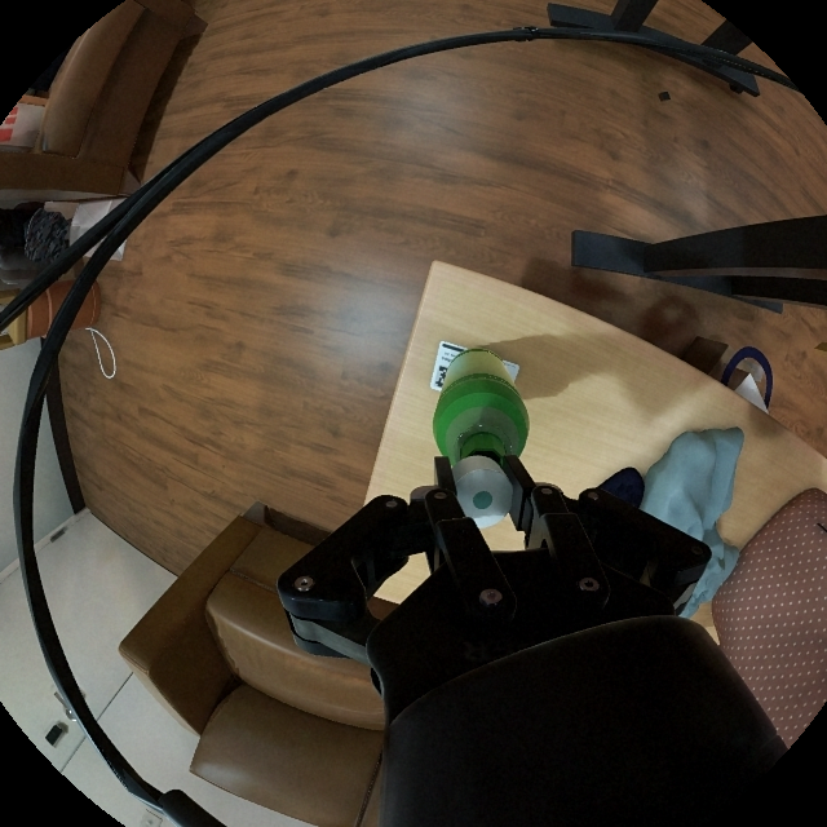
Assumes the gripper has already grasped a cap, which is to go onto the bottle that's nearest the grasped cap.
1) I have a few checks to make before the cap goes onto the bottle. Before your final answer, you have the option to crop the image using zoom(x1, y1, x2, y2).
zoom(420, 410, 550, 540)
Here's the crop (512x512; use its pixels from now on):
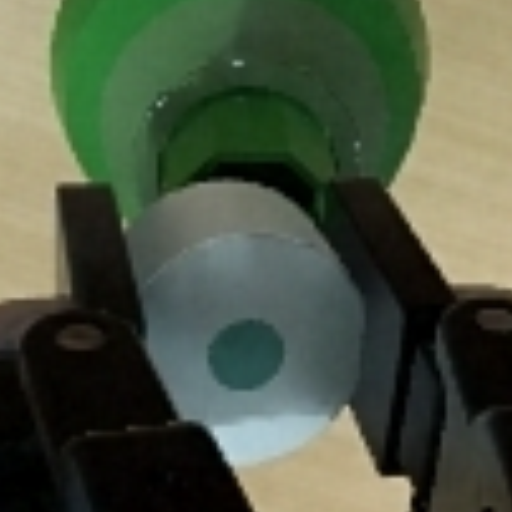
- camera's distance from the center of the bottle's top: 18.0 cm
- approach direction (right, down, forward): [0.15, -0.33, 0.93]
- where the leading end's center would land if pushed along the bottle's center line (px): [216, 266]

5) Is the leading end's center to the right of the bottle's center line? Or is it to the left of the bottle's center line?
left

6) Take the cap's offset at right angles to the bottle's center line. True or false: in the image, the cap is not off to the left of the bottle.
False
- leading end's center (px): [216, 288]
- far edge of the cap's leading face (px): [221, 391]
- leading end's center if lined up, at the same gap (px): [252, 253]
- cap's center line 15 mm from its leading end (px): [237, 335]

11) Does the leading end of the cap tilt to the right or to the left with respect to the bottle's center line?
left

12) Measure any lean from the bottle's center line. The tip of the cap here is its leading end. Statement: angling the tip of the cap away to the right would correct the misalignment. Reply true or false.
true

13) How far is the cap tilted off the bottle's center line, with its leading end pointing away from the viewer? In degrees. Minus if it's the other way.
8

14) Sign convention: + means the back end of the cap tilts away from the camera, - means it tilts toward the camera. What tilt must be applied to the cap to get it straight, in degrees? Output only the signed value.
+8
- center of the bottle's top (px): [250, 231]
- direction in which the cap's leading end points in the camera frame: [0.00, -0.19, 0.98]

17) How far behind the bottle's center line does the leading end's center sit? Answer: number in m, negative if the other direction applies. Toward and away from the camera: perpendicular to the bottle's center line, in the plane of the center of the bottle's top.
0.005
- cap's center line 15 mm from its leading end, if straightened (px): [216, 352]
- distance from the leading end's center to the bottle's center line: 0.007 m
